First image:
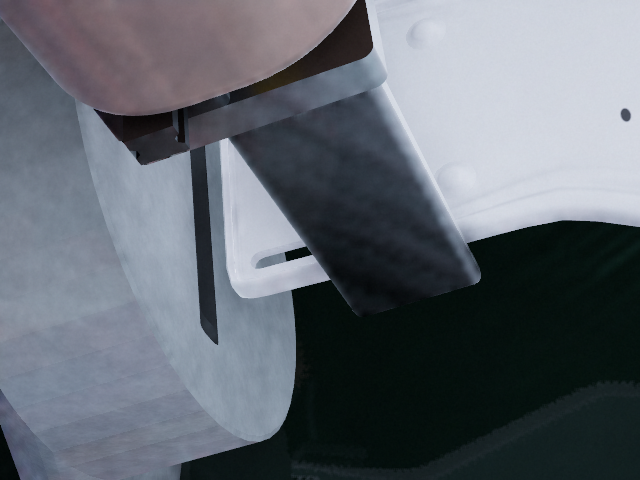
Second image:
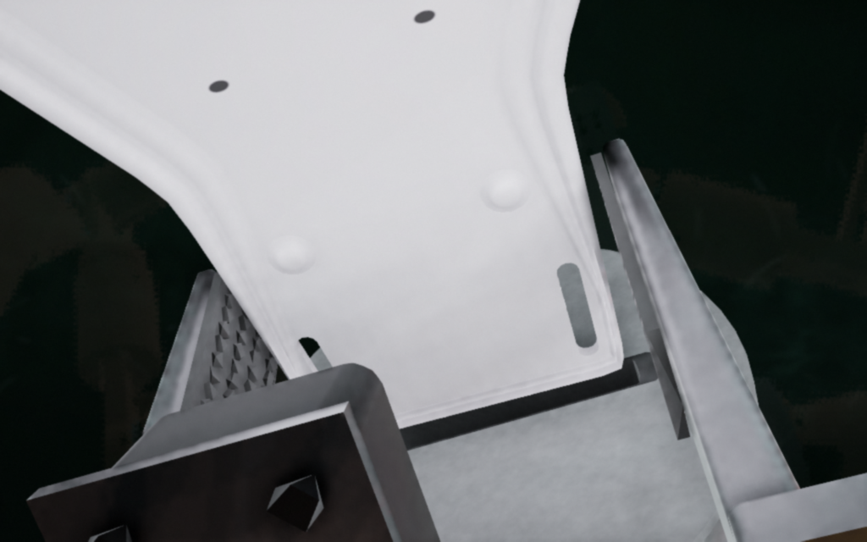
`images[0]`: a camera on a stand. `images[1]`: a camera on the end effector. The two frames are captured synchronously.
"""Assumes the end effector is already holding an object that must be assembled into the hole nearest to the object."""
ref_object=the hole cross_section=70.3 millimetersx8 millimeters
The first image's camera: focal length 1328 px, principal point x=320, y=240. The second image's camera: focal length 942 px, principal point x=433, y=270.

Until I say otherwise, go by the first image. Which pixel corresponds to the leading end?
x=225, y=173
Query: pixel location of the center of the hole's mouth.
x=200, y=189
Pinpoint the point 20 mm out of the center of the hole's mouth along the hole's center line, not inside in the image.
x=282, y=162
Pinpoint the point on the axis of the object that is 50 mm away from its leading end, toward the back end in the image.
x=440, y=105
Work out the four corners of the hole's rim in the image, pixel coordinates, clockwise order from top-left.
x=185, y=62, x=199, y=83, x=216, y=330, x=200, y=312
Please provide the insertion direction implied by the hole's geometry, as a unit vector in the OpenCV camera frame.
[-0.93, 0.29, 0.23]
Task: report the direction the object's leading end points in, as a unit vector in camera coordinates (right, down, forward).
[-0.93, 0.28, 0.24]
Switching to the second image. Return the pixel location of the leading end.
x=475, y=399
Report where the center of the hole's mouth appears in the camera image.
x=484, y=413
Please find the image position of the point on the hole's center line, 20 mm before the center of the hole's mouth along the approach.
x=456, y=351
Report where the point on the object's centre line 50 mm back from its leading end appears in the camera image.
x=396, y=221
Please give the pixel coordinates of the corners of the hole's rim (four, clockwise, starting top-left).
x=338, y=442, x=633, y=357, x=642, y=382, x=337, y=468
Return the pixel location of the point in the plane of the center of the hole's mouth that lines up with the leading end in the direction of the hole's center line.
x=485, y=421
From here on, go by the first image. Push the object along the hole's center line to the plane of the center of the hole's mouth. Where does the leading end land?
x=195, y=183
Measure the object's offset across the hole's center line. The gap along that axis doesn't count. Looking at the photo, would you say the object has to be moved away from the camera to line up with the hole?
Yes
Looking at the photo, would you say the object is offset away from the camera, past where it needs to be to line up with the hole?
No
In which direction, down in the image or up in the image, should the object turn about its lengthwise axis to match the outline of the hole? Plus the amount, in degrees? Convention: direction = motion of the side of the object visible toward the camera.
down, 1°
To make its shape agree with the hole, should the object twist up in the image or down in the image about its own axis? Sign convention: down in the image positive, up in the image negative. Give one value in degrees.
+1
